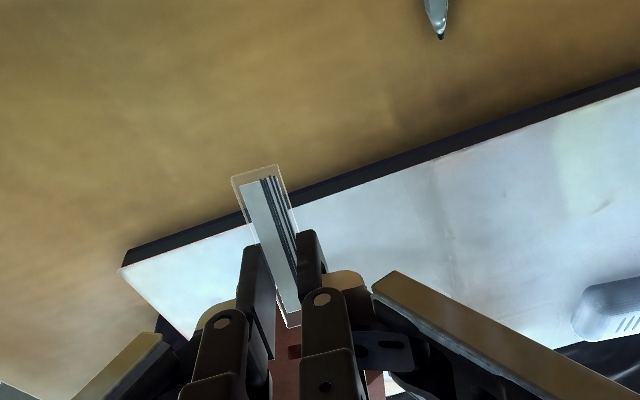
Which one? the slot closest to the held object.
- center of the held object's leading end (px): [307, 321]
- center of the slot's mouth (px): [310, 348]
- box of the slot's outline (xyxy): [287, 337, 334, 360]
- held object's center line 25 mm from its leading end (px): [289, 271]
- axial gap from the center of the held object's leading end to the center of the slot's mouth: 7 mm
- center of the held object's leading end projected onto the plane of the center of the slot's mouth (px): [309, 330]
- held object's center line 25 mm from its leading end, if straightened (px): [295, 282]
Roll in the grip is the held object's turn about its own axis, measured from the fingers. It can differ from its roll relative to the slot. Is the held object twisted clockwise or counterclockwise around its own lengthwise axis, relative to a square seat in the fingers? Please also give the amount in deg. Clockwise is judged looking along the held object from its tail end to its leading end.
2° counterclockwise
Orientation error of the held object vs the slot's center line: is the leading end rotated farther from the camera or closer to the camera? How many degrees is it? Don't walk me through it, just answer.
16° closer
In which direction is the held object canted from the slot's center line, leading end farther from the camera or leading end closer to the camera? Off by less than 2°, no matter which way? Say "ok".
closer
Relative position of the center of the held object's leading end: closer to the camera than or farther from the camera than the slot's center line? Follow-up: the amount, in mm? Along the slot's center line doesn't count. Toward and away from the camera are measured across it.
8 mm farther
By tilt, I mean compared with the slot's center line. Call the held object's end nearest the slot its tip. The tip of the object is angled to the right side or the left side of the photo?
It is angled to the right side.
